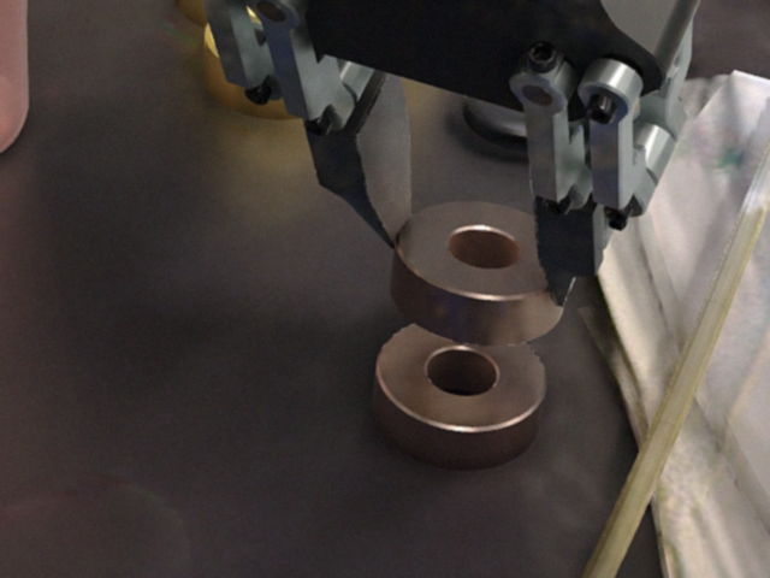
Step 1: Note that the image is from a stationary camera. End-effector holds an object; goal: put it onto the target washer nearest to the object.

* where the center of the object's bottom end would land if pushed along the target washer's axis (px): [466, 362]
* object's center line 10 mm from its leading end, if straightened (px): [481, 262]
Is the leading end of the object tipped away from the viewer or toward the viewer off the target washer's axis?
toward
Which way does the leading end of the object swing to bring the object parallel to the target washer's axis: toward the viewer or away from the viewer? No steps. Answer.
away
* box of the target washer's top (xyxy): [376, 315, 546, 429]
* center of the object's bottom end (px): [476, 296]
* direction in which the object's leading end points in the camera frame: [-0.11, 0.82, 0.56]
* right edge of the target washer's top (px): [547, 383]
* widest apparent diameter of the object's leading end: 175 px
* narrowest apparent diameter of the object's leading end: 97 px
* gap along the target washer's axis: 19.8 mm
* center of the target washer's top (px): [462, 370]
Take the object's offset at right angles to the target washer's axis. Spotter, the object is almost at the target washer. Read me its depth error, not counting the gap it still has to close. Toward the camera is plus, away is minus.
-3.1 mm
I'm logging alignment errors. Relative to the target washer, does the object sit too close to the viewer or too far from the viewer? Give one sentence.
It sits too far from the viewer.
